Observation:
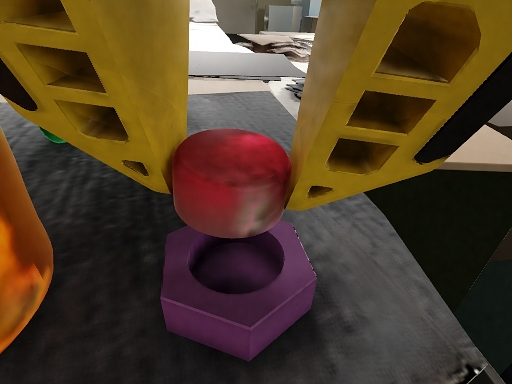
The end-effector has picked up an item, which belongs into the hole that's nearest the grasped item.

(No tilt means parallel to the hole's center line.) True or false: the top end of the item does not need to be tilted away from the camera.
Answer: False
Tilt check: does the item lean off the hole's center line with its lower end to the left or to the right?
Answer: left
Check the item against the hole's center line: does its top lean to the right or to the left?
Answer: right
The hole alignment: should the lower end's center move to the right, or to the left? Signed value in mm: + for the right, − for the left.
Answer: 2.0
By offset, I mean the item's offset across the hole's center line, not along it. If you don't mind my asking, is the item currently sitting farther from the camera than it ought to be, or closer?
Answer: closer
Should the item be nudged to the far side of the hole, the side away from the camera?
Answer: Yes
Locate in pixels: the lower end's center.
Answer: [230, 202]
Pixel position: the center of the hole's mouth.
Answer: [236, 253]
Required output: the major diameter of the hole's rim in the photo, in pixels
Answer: 97
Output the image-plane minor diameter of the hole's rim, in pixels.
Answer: 70
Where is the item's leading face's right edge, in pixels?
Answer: [283, 205]
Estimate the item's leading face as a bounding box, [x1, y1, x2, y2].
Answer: [174, 172, 283, 241]
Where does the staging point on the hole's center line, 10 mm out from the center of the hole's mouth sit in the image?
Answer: [236, 232]
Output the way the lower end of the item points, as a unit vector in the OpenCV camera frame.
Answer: [-0.13, 0.80, 0.58]
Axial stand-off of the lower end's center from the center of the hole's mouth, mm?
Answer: 24.7 mm
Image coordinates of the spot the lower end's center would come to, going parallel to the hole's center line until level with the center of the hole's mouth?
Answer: [230, 260]
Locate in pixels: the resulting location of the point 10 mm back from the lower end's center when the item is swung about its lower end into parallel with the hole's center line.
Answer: [229, 172]
